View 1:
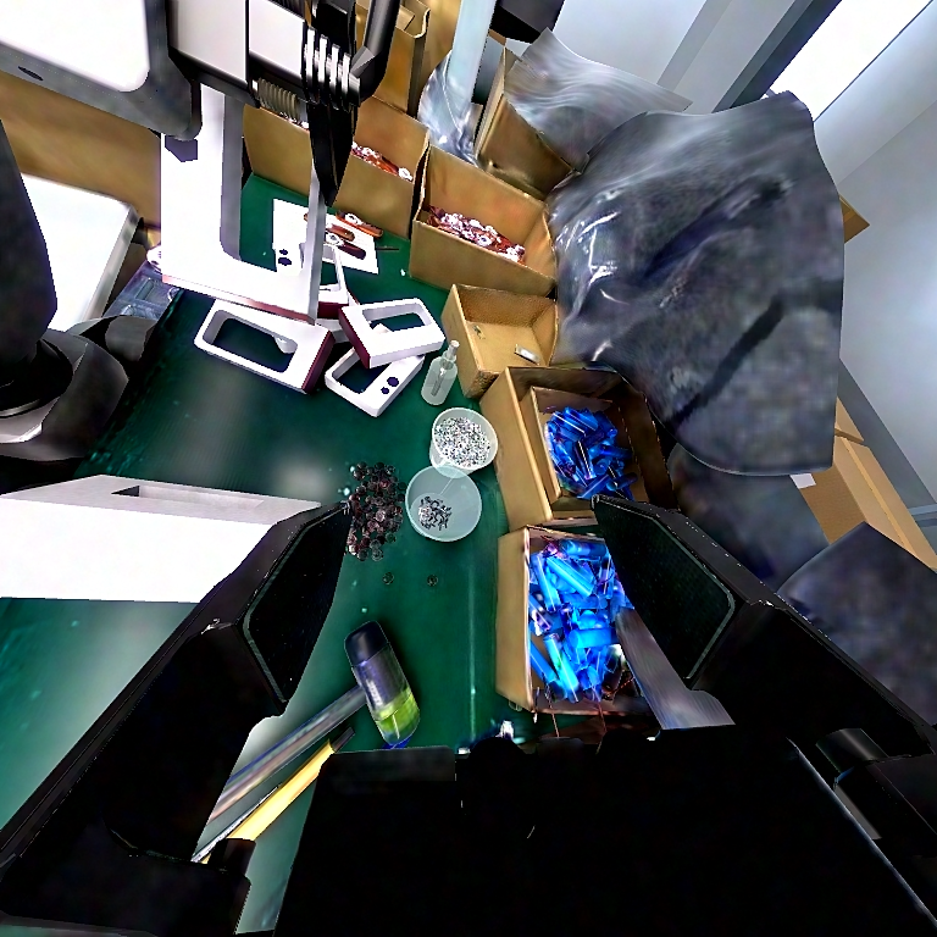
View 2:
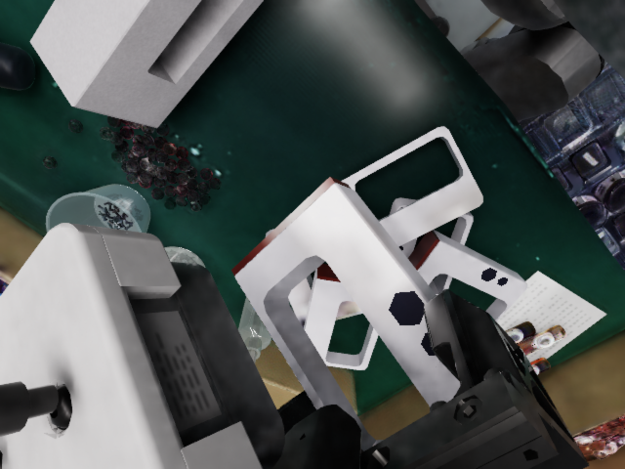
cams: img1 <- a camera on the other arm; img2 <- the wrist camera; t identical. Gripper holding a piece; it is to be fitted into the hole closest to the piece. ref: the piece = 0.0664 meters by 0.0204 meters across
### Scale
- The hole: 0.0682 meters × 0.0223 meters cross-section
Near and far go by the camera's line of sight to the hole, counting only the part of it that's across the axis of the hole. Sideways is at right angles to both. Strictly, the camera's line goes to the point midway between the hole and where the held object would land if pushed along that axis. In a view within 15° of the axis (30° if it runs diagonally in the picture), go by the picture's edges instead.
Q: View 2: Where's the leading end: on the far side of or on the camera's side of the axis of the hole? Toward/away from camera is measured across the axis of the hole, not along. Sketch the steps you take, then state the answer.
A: View 2: leading end at [288, 227], hole at [198, 31]
View 1: leading end at [247, 306], hole at [195, 497]
Let g be the gap along the axis, d the offset away from view 2's camera, and s the offset to the right in view 2
s ≈ -22.7 mm
In view 2 it looks 82.8 mm out along the axis: 0.75 g + 0.66 d + 0.04 s = 82.8
In view 1 it looks 11.3 mm across the axis (right is positive): 0.68 d - 0.74 s = 11.3
Solving: g = 118.7 mm, d = -8.1 mm
=> Camera's side
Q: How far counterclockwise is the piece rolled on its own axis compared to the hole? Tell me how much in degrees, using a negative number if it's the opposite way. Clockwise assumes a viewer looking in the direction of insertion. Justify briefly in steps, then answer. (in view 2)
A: Across its leading end, its midline runs from [243, 269] to [339, 180]
Matched to the hole, that would run from [243, 269] to [339, 180]
So it's rolled about 0°
=> 0
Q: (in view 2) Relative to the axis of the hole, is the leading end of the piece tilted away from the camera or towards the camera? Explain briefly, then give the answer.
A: If it were straight, the piece would be seen about 77° from end-on
It's seen about 68° from end-on
Its back end leans 77 - 68 = 9° towards the camera, so its leading end points away from the camera
=> Away
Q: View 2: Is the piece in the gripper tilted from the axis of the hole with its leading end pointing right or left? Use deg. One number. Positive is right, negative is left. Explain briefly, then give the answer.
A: Leading end at [288, 227]
50 mm back along its center line: [349, 319]
If it were straight, that would be at [353, 316]
The difference has a component of 3.0 px left
At about 2.31 px/mm, that's 3.0 / 2.31 = 1.3 mm
Its back end leans asin(1.3 / 50) = 1° that way, so its leading end points right
=> 1
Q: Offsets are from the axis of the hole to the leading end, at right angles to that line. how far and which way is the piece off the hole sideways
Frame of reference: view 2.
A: 22.7 mm left
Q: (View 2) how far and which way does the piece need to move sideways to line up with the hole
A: 22.7 mm right
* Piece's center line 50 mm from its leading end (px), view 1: [251, 202]
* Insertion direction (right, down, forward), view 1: [-0.22, 0.97, 0.10]
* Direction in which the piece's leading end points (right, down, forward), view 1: [-0.23, 0.94, 0.26]
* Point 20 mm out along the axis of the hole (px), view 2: [218, 57]
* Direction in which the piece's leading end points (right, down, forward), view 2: [-0.54, -0.78, 0.33]
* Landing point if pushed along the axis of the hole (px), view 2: [157, 48]
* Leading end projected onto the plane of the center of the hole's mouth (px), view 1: [219, 508]
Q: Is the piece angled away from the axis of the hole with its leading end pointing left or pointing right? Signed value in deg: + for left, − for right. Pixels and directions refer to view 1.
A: -5
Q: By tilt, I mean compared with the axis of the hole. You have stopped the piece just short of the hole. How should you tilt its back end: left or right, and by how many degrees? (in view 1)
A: Right, 5°
